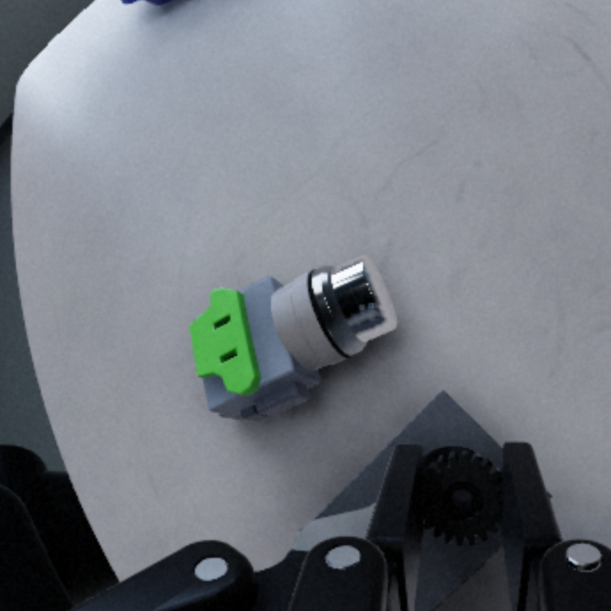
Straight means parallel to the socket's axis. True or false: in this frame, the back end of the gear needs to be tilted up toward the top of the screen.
True
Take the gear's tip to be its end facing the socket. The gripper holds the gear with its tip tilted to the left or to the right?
The tip is tilted to the left.
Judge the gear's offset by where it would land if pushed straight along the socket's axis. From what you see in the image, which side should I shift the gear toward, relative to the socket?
The left
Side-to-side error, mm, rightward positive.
3.0 mm
